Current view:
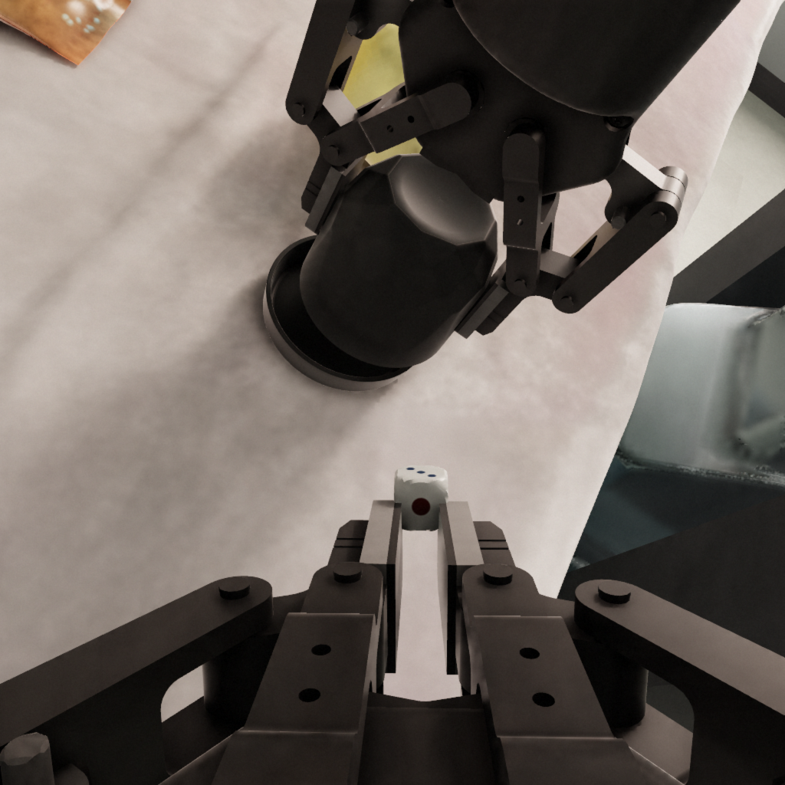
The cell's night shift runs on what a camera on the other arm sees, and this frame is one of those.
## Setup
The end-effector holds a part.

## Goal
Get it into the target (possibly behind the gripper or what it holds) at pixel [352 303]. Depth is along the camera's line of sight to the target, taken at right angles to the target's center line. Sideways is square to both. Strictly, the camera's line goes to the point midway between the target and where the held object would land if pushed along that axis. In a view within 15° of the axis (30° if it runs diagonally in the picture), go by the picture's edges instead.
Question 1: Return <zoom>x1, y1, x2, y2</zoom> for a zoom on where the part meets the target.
<zoom>170, 50, 550, 430</zoom>
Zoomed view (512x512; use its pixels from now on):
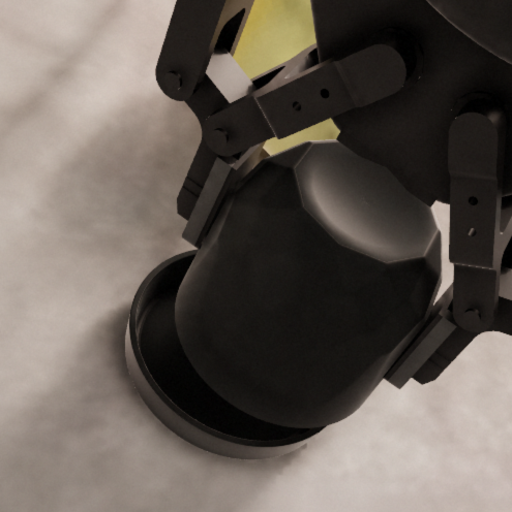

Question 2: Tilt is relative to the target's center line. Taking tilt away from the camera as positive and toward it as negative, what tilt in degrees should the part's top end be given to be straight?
-3°

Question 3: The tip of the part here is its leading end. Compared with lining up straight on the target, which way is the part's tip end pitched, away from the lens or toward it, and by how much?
Toward the lens, 3°

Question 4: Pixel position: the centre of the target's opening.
(245, 342)

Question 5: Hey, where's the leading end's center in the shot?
(279, 334)

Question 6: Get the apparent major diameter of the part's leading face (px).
218

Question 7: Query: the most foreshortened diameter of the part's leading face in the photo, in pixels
158

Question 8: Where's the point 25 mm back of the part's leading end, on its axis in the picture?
(308, 290)

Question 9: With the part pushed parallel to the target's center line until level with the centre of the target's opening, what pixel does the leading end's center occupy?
(269, 349)
